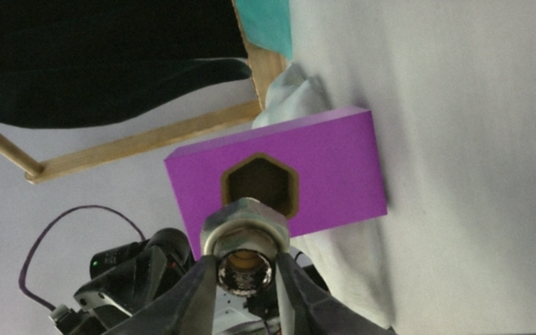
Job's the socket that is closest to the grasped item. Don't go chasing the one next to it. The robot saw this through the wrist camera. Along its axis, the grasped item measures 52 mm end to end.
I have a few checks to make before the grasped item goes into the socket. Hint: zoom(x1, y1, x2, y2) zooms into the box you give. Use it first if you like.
zoom(160, 110, 330, 280)
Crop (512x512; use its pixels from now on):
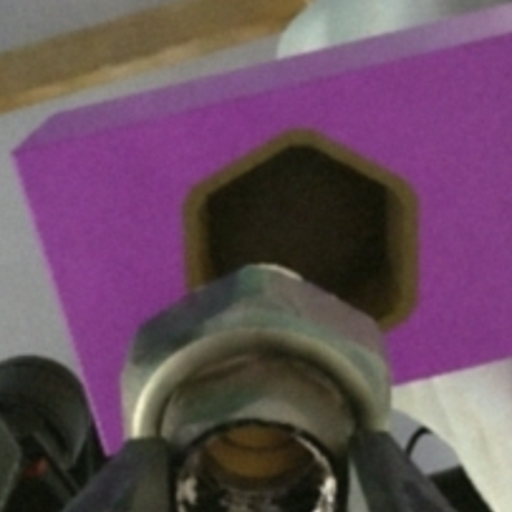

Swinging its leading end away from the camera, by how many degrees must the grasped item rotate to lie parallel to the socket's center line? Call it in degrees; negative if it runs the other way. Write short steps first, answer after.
Leading end at [262, 309]
50 mm back along its center line: [256, 485]
If it were straight, that would be at [261, 443]
The difference has a component of 43.1 px away from the camera
At about 6.63 px/mm, that's 43.1 / 6.63 = 6.5 mm
Its tail end leans asin(6.5 / 50) = 7° that way, so its leading end points towards the camera
Final answer: 7

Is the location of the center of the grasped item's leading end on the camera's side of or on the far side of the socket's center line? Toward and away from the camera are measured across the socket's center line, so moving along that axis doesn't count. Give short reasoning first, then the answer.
Leading end at [262, 309], socket at [302, 254]
Gap along the axis ≈ 27.2 mm
Pushed straight in, it lands at [262, 262]
Its miss has a component of 5.3 px away from the camera
Scale that way ≈ 4.58 px/mm
Offset = 5.3 / 4.58 = 1.2 mm
Final answer: Far side

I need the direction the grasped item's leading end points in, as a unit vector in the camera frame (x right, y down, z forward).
[-0.04, -0.36, 0.93]

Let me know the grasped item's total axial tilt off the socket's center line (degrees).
8°
